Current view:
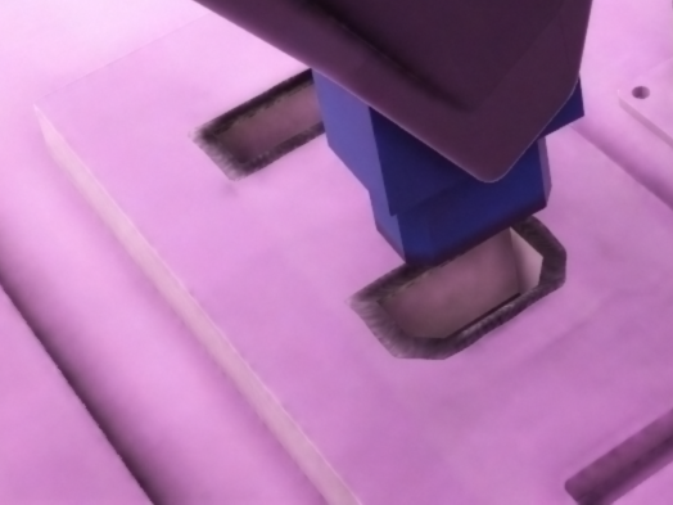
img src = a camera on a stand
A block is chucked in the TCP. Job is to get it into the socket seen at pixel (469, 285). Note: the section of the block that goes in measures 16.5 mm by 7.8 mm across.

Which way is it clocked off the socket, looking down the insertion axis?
Clockwise
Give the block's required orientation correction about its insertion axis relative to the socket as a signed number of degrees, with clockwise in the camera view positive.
-4°
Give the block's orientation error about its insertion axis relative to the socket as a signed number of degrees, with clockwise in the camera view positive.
4°
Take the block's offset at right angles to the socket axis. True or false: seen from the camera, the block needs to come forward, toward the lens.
False
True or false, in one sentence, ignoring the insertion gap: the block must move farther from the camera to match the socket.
True, it must move farther from the camera.
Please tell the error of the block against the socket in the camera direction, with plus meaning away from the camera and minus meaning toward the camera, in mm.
-13 mm
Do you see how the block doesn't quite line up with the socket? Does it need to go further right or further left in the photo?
It needs to go further left.
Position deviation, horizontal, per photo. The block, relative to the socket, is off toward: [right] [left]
Right
